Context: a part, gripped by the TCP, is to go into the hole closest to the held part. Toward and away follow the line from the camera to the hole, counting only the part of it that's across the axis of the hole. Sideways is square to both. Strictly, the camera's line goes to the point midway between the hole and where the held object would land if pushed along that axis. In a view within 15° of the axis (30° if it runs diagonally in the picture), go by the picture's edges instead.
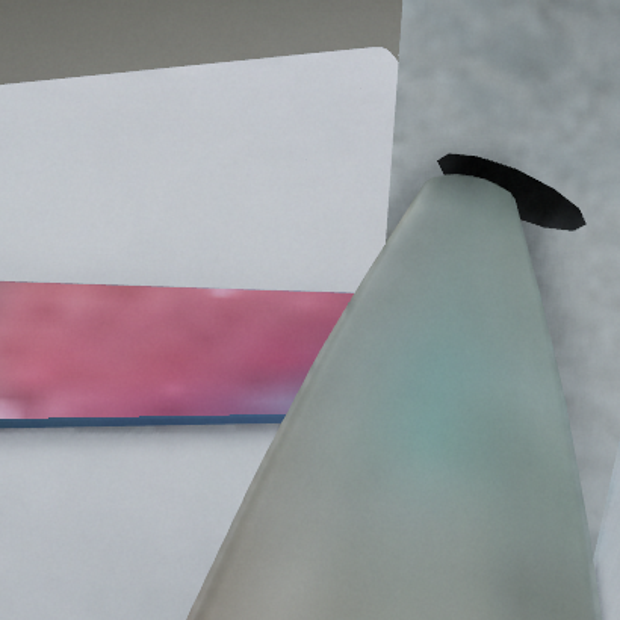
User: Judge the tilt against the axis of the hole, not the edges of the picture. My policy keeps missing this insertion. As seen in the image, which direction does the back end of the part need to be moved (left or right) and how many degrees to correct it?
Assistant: Left, 18 degrees

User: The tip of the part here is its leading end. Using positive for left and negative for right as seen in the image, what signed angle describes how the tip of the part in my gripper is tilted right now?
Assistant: 18°

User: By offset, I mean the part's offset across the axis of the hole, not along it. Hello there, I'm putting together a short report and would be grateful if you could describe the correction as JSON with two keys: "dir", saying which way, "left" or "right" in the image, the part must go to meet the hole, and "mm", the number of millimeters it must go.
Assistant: {"dir": "right", "mm": 3}

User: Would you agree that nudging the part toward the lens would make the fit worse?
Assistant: Yes
